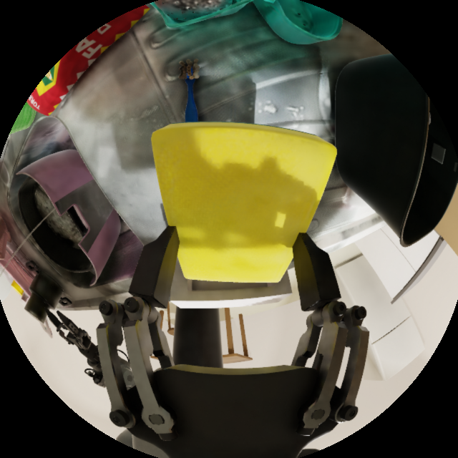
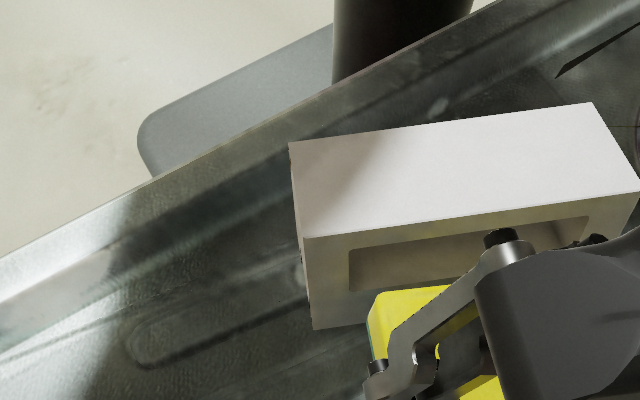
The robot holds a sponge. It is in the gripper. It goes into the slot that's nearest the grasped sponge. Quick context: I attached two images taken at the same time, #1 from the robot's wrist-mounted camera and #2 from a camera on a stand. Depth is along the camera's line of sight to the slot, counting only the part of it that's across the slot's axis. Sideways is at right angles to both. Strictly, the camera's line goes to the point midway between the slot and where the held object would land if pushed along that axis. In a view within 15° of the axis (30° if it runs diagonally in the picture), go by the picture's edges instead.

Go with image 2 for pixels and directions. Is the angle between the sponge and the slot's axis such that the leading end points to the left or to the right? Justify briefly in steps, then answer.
Leading end at (482, 290)
10 mm back along its center line: (490, 317)
If it were straight, that would be at (491, 315)
The difference has a component of 1.7 px to the left
At about 2.96 px/mm, that's 1.7 / 2.96 = 0.6 mm
Its tail end leans asin(0.6 / 10) = 3° that way, so its leading end points to the right
So: Right
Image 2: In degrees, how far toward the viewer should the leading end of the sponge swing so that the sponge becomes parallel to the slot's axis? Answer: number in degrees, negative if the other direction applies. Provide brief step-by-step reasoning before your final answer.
Leading end at (482, 290)
10 mm back along its center line: (490, 317)
If it were straight, that would be at (491, 315)
The difference has a component of 2.3 px away from the viewer
At about 1.31 px/mm, that's 2.3 / 1.31 = 1.8 mm
Its tail end leans asin(1.8 / 10) = 10° that way, so its leading end points toward the viewer
So: -10
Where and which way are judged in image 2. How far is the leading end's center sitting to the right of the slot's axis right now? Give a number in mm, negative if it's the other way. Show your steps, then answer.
Leading end at (482, 290), slot at (465, 255)
Gap along the axis ≈ 16.8 mm
Pushed straight in, it lands at (469, 252)
Its miss has a component of 4.2 px to the right
Scale that way ≈ 2.74 px/mm
Offset = 4.2 / 2.74 = 1.5 mm
So: 1.5
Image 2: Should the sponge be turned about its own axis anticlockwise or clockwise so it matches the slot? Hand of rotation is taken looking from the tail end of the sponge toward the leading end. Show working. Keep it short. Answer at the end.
Across its leading end, its midline runs from (370, 303) to (589, 278)
Matched to the slot, that would run from (369, 307) to (594, 274)
So it's rolled about 6° clockwise
So: Anticlockwise
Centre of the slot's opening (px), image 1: (232, 275)
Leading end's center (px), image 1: (232, 271)
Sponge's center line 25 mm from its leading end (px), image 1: (234, 254)
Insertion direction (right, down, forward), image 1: [-0.06, 0.58, 0.81]
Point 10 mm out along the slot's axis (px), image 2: (473, 277)
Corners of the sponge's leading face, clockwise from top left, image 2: (376, 290), (604, 265), (575, 290), (365, 315)
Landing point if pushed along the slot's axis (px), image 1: (231, 277)
